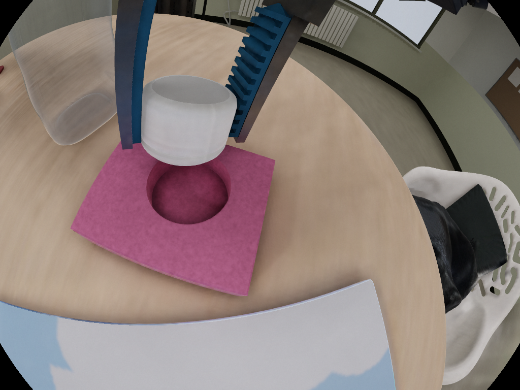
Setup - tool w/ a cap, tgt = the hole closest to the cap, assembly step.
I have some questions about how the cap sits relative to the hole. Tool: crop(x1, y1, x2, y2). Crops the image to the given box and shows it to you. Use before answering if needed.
crop(120, 60, 320, 260)
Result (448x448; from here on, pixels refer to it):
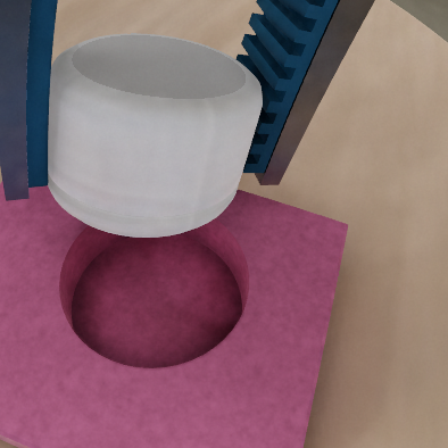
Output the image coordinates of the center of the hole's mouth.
(153, 275)
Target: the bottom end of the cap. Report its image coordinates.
(140, 181)
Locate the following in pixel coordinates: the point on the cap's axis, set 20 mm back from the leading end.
(158, 72)
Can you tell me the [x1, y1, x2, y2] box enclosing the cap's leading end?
[48, 136, 229, 243]
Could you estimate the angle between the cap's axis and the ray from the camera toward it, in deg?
56 degrees
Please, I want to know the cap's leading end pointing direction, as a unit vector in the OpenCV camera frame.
[-0.33, 0.65, 0.68]
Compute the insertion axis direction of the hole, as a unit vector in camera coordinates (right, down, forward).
[-0.25, 0.46, 0.85]
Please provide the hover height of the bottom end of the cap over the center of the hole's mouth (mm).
12.5 mm
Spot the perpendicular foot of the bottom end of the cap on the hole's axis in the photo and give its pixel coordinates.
(150, 234)
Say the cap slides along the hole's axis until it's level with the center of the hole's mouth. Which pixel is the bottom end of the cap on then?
(143, 225)
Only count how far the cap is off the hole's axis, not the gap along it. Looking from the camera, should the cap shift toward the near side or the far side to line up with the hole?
Near side
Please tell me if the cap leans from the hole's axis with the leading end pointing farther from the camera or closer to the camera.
closer
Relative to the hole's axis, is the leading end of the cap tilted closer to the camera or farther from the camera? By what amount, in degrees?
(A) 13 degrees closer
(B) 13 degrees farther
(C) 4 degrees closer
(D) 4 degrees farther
A
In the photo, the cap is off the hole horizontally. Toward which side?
The left side
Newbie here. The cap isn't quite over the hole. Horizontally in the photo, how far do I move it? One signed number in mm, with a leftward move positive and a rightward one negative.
-1.1 mm
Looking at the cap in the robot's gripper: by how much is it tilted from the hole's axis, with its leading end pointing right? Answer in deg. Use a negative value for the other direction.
-9
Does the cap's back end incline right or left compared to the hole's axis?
right
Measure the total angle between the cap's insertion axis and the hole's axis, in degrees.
15 degrees
